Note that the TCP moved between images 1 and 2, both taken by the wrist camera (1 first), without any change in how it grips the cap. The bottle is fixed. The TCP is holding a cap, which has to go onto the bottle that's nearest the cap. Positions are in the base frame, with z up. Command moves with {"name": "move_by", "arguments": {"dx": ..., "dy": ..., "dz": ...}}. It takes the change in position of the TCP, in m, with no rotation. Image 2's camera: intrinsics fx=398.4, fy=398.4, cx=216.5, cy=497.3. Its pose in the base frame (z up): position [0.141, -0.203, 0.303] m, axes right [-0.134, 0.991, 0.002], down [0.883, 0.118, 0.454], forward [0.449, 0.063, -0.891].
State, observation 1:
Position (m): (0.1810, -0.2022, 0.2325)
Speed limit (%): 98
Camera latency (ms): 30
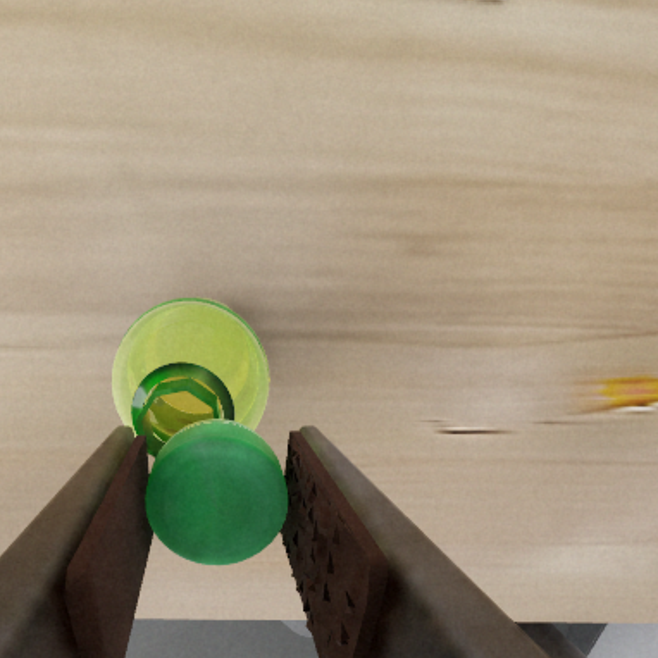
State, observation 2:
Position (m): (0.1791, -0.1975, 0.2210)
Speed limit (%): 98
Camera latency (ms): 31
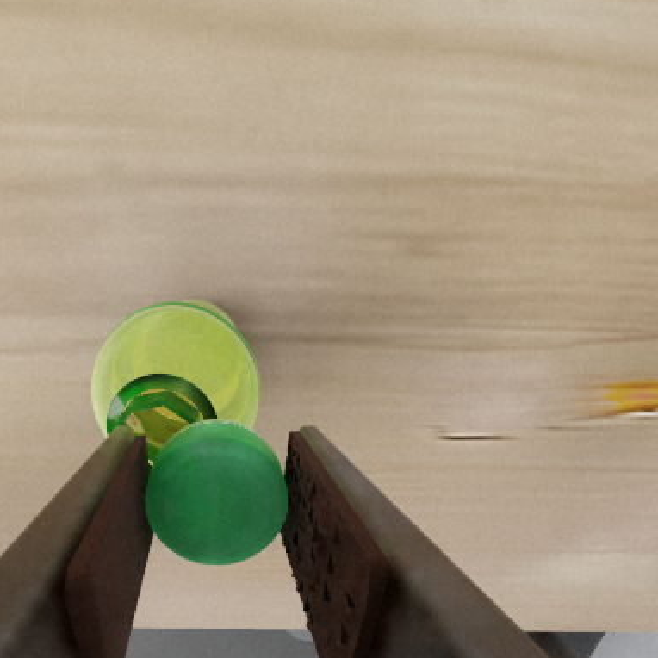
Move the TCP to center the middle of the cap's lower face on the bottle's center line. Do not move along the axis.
{"name": "move_by", "arguments": {"dx": -0.0016, "dy": -0.0157, "dz": 0.0000}}

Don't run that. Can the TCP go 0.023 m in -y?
{"name": "move_by", "arguments": {"dx": 0.0000, "dy": -0.0230, "dz": 0.0000}}

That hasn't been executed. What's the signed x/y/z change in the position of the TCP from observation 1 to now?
(-0.0019, 0.0047, -0.0115)
